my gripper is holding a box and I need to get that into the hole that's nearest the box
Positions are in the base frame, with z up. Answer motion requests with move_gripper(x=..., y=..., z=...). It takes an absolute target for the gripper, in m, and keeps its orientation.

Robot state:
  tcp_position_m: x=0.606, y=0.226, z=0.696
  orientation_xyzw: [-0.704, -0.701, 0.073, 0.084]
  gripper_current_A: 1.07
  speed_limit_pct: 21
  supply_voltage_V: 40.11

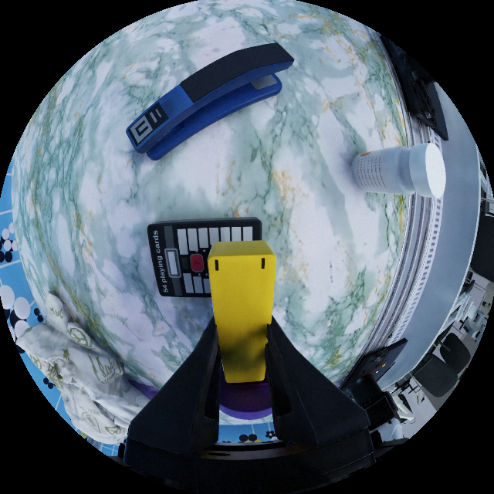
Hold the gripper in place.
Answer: move_gripper(x=0.606, y=0.226, z=0.696)
